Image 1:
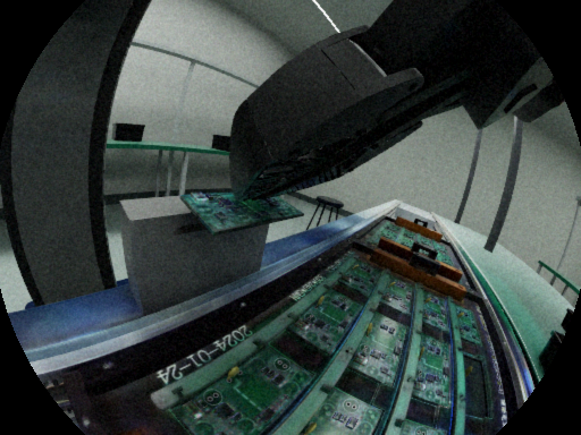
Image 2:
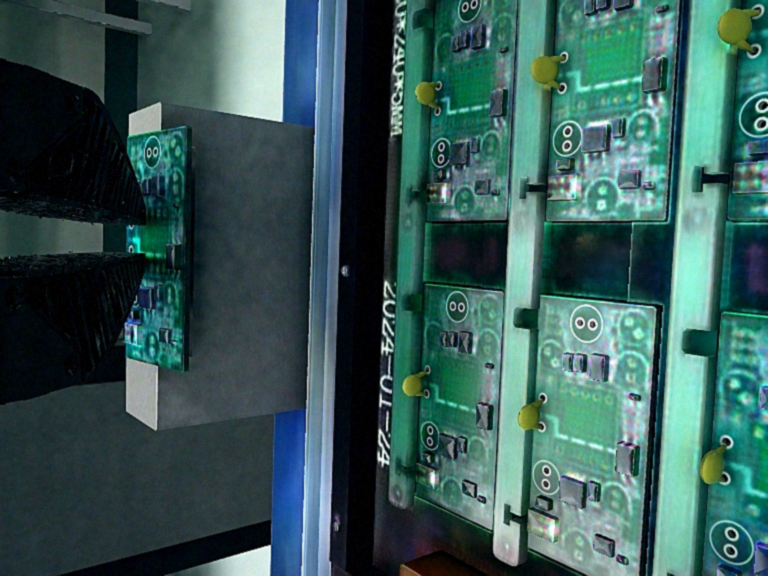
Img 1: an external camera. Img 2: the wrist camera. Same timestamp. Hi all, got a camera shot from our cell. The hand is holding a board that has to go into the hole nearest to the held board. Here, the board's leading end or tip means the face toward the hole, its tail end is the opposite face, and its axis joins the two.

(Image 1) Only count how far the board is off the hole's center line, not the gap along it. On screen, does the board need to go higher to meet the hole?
No

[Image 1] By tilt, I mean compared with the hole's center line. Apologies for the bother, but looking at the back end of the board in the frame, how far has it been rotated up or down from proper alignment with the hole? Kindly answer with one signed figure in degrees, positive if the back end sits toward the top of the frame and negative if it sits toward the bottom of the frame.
-8.7°

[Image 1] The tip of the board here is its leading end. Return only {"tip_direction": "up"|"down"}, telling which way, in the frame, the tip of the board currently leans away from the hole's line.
{"tip_direction": "up"}

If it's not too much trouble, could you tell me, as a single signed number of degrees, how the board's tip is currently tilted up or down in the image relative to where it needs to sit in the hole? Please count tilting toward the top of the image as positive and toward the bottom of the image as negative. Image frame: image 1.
+8.7°

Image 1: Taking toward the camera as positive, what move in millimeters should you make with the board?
-8 mm

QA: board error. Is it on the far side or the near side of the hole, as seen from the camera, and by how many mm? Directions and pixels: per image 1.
Near side, 8 mm

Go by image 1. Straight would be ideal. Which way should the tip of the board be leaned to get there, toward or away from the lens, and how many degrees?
Away from the lens, 4.7°

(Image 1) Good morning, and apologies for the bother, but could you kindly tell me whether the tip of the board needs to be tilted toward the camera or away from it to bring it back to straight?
Away
